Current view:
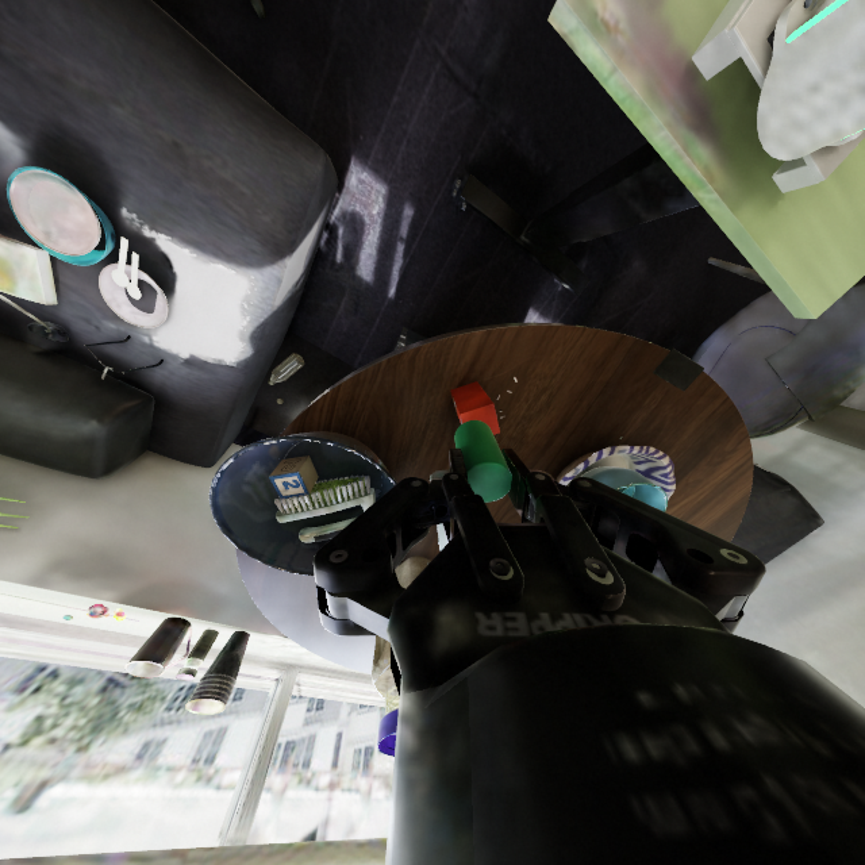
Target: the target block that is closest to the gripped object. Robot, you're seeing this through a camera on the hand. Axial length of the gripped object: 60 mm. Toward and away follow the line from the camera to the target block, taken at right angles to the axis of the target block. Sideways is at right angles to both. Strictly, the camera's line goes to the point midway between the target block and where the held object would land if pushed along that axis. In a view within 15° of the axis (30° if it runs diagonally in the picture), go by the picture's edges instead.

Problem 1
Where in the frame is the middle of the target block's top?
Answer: [480, 423]

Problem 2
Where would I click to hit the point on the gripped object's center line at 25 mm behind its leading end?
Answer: [478, 453]

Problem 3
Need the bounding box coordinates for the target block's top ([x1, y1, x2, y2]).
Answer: [459, 403, 500, 443]

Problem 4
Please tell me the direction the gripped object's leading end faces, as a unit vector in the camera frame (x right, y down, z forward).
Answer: [0.00, -0.45, 0.89]

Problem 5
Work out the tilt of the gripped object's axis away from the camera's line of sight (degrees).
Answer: 29

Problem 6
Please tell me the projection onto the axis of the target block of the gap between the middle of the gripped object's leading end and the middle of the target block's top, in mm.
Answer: 17.2

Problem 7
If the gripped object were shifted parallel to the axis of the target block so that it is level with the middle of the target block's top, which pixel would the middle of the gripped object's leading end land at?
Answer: [468, 426]

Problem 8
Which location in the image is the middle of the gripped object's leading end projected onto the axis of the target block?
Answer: [485, 433]

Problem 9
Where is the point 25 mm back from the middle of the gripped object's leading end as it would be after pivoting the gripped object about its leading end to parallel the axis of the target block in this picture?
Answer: [480, 453]

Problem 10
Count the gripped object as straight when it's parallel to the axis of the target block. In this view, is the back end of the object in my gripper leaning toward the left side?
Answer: Yes

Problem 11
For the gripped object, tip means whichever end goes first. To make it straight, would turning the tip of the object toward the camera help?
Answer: Yes

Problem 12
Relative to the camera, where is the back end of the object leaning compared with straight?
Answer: Toward the camera
